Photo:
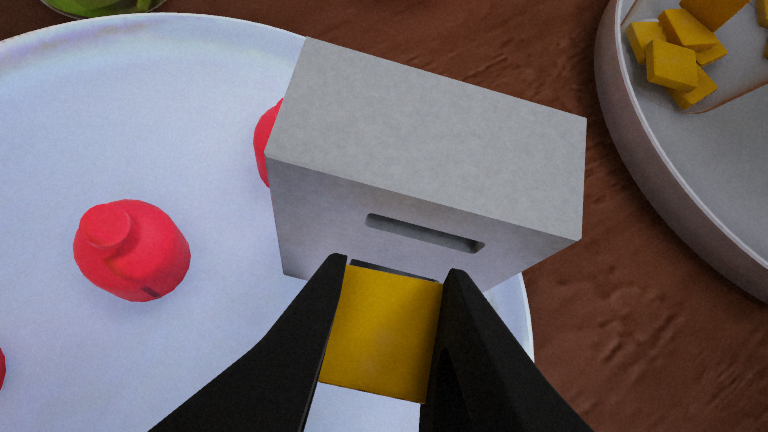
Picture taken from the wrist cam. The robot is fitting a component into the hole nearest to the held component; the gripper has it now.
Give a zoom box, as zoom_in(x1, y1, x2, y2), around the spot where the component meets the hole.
zoom_in(230, 122, 540, 432)
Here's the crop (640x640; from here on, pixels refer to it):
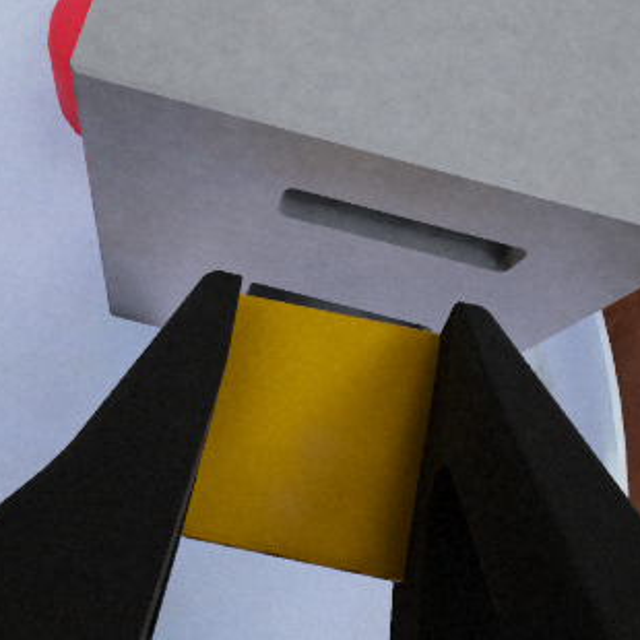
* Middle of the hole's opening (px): [400, 232]
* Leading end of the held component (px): [337, 316]
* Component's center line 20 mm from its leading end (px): [296, 527]
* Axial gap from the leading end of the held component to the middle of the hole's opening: 10.2 mm
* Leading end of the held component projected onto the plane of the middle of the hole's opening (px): [357, 222]

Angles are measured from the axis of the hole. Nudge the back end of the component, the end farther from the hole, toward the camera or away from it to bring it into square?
Toward the camera

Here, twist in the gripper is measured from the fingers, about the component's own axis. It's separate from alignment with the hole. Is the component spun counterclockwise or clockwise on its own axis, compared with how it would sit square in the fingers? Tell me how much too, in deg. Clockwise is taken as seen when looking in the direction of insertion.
Counterclockwise, 7 deg

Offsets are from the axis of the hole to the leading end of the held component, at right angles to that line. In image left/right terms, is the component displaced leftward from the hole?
Yes

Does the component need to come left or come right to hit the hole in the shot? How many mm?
Right, 4.5 mm

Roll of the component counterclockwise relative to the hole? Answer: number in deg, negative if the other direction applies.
+7

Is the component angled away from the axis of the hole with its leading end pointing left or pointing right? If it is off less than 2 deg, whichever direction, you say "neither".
neither

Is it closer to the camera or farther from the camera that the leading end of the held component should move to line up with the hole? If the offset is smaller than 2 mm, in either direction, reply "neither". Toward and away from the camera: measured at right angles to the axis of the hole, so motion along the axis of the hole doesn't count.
neither
